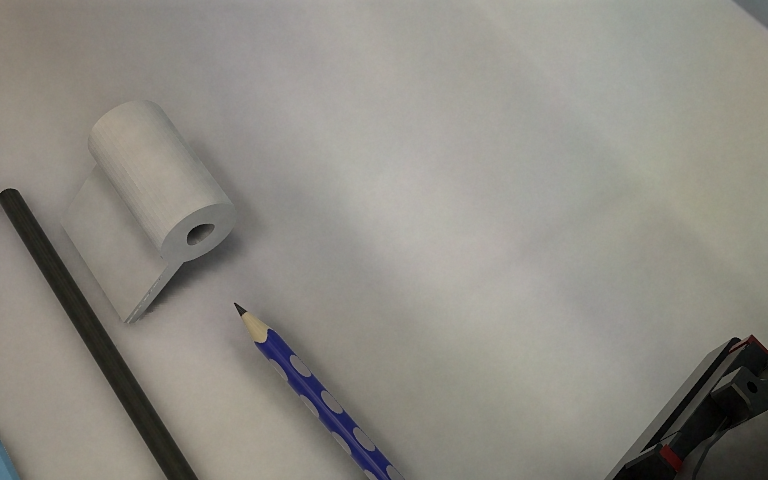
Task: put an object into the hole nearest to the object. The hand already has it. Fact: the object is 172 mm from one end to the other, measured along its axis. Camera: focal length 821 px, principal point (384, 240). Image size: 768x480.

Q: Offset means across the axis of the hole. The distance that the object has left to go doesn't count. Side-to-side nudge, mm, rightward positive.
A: 3 mm
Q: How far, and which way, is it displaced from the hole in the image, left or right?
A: 3 mm left
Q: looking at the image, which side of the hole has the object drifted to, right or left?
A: left
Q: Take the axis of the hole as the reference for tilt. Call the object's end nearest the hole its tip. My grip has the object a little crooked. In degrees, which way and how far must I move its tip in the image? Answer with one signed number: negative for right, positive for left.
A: -5°
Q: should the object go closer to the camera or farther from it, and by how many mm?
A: closer to the camera, 8 mm
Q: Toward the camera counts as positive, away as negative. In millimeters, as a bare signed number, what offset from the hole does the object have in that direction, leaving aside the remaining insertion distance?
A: -8
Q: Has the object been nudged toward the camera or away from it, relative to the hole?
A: Away from it
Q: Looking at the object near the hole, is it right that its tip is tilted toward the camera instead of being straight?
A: Yes
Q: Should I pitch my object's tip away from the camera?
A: Yes.
